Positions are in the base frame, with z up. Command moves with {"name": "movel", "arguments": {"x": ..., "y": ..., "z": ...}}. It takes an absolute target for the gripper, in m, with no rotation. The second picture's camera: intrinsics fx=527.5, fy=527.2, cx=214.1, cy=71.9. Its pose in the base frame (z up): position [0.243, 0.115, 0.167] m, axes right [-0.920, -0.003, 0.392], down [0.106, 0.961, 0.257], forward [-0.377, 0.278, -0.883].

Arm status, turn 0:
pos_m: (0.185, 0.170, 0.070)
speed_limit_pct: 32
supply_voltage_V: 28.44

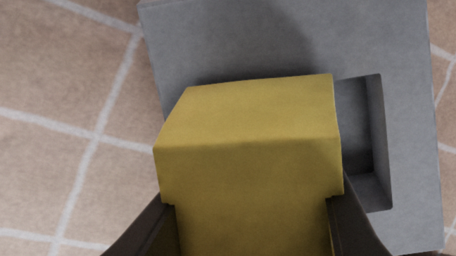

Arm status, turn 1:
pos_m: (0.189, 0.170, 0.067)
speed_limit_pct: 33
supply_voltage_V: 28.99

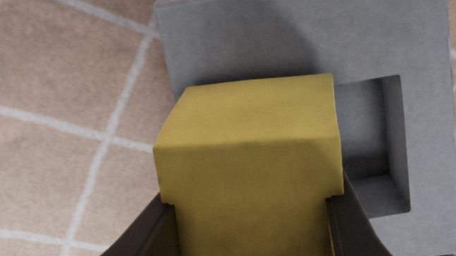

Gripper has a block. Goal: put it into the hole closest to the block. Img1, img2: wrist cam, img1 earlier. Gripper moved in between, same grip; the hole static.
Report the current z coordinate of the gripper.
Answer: 0.067 m

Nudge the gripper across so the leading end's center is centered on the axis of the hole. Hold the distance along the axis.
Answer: {"name": "movel", "arguments": {"x": 0.173, "y": 0.175, "z": 0.074}}

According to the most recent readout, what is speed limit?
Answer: 33%

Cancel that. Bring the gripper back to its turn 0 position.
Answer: {"name": "movel", "arguments": {"x": 0.185, "y": 0.170, "z": 0.070}}
